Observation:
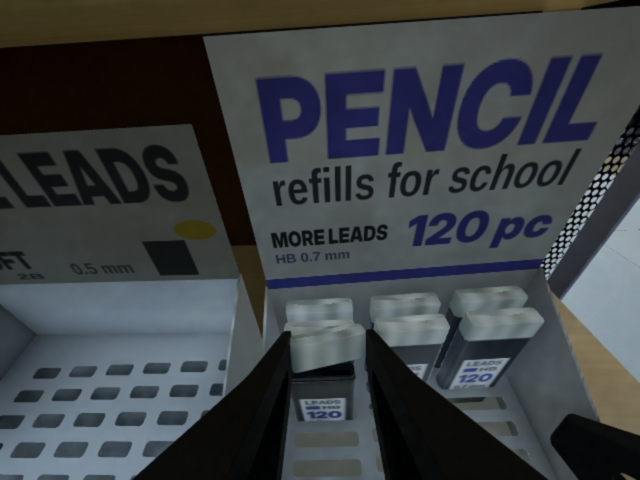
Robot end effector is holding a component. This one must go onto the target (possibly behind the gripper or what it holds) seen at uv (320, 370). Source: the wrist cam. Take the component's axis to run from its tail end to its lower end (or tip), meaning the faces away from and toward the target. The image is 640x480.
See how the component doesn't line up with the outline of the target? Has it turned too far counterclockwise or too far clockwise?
counterclockwise
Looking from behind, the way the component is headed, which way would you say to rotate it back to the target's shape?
Clockwise.
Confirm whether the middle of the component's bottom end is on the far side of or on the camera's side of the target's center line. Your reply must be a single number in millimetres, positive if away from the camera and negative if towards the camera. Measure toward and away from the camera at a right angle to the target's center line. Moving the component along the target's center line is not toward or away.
-1.8
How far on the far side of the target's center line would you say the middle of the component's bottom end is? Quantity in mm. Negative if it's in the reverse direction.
-1.8
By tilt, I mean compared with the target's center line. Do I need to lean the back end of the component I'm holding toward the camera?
Yes.
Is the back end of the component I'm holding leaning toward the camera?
No.
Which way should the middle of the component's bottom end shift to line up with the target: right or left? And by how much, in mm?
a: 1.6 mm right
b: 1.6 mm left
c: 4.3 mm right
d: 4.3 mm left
d
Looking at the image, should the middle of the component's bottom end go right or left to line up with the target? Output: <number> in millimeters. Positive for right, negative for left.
-4.3
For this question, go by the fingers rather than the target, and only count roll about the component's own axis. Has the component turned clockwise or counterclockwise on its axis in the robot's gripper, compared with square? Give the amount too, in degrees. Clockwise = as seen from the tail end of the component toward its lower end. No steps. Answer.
Counterclockwise, 15.7 degrees
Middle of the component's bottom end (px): (329, 359)
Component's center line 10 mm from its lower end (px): (328, 338)
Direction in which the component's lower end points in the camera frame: [0.04, 0.97, 0.22]
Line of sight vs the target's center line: 26.5 degrees
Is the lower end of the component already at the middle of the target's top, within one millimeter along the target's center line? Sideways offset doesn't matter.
No
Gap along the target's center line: 12.2 mm
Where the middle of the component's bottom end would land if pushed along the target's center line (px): (329, 373)
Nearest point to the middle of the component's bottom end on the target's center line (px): (318, 355)
